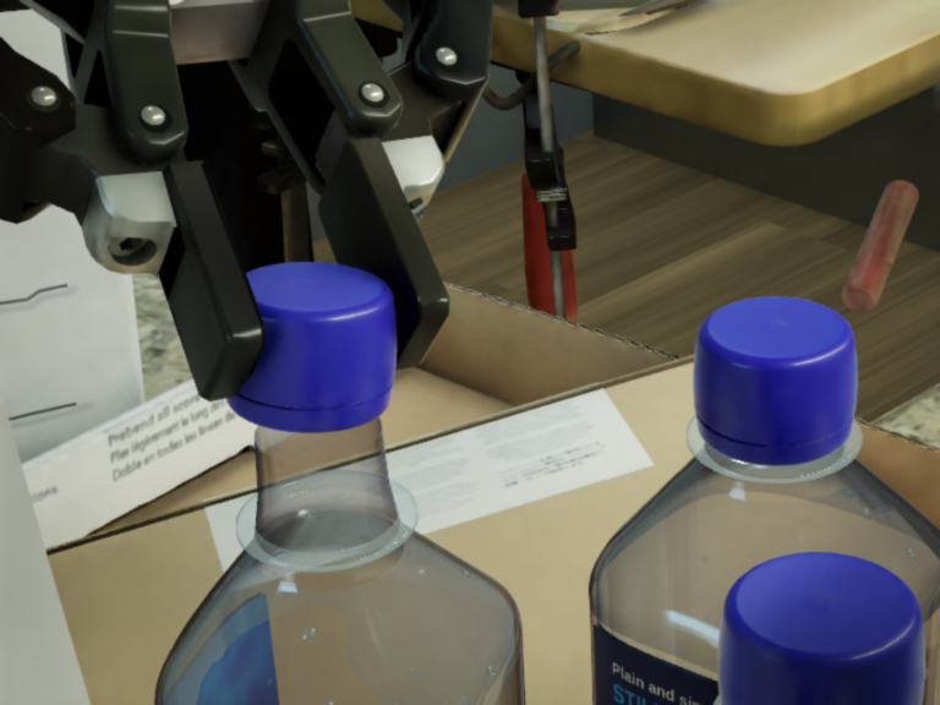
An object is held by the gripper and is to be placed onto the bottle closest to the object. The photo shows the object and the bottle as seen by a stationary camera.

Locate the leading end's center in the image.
(308, 401)
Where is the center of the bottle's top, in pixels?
(317, 429)
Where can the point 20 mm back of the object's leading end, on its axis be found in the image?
(310, 295)
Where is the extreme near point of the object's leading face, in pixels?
(313, 434)
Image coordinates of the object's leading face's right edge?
(391, 400)
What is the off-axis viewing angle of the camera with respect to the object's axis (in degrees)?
66.9 degrees
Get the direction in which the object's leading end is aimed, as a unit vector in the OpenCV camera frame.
[-0.04, 0.93, 0.37]
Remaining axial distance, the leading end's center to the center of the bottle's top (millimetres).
5.3 mm
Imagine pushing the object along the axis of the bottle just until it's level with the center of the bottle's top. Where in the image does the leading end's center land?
(311, 427)
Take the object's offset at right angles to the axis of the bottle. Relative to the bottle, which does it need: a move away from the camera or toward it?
toward
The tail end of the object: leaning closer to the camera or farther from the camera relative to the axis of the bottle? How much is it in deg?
Farther, 5.3 degrees
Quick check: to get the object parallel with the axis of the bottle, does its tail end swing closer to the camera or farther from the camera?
Closer
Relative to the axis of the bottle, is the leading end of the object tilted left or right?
Left
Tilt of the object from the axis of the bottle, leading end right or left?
Left
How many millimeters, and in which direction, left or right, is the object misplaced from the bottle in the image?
1.1 mm, left
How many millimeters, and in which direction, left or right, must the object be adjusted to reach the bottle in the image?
1.1 mm, right
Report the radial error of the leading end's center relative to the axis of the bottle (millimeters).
1.6 mm
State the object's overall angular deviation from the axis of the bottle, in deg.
8.1 degrees
